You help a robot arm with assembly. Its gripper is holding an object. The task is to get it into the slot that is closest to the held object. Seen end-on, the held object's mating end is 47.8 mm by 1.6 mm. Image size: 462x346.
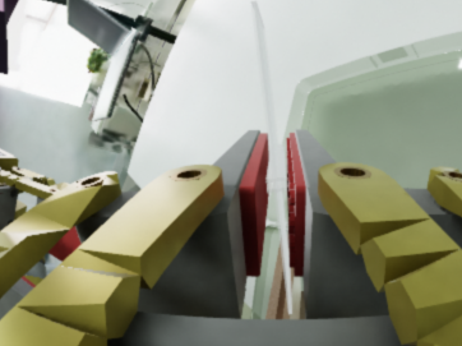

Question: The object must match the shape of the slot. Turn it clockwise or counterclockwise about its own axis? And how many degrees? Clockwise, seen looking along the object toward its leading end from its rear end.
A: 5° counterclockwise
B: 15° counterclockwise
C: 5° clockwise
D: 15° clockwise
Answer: C

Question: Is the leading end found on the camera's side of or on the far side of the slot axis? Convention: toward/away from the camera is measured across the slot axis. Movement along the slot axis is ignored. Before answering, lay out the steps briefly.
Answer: Leading end at [289, 279], slot at [283, 284]
Gap along the axis ≈ 1.4 mm
Pushed straight in, it lands at [289, 281]
Its miss has a component of 2.3 px away from the camera
Scale that way ≈ 1.32 px/mm
Offset = 2.3 / 1.32 = 1.7 mm
Final answer: far side

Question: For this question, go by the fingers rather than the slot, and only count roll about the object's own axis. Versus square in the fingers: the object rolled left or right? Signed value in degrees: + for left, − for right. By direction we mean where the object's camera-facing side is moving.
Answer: 0

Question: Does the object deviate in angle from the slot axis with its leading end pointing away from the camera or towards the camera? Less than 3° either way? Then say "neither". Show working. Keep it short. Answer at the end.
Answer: If it were straight, the object would be seen about 52° from end-on
It's seen about 51° from end-on
Its rear end leans 52 - 51 = 1° towards the camera, so its leading end points away from the camera
Final answer: neither

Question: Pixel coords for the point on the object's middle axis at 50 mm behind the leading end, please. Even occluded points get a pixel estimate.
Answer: [278, 177]

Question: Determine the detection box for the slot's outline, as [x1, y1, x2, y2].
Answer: [275, 255, 290, 322]

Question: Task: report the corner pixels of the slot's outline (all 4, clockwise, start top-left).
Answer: [285, 255], [290, 255], [282, 322], [275, 322]

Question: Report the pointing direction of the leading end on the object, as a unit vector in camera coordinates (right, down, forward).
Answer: [0.11, 0.88, 0.46]

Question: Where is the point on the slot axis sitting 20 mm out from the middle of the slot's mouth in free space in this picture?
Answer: [280, 248]

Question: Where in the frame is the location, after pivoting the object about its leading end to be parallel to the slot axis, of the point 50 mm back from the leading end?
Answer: [280, 176]
